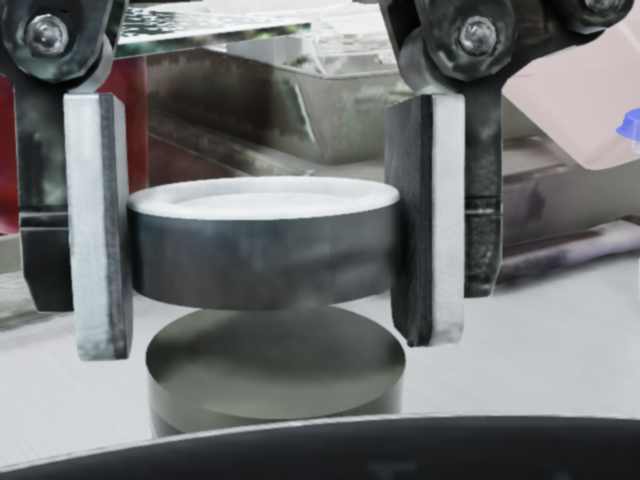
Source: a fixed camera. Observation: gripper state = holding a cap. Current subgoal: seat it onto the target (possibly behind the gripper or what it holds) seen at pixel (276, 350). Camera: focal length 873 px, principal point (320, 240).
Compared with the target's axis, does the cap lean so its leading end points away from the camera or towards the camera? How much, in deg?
Towards, 9 degrees
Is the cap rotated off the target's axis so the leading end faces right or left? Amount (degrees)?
Right, 3 degrees
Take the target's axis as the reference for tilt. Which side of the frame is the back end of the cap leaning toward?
Left
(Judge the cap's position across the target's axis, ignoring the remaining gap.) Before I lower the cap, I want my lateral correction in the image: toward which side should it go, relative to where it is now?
The right.
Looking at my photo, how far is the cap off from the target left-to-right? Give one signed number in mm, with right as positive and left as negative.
-1.7 mm
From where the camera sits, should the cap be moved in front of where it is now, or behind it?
in front
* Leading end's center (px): (267, 275)
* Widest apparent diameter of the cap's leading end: 267 px
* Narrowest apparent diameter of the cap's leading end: 61 px
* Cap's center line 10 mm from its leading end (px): (265, 211)
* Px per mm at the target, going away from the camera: 2.9
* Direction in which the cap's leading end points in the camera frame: [0.02, 0.98, 0.19]
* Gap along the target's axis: 12.4 mm
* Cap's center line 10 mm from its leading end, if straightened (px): (268, 213)
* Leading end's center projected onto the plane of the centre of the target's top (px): (265, 348)
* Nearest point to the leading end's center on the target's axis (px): (278, 277)
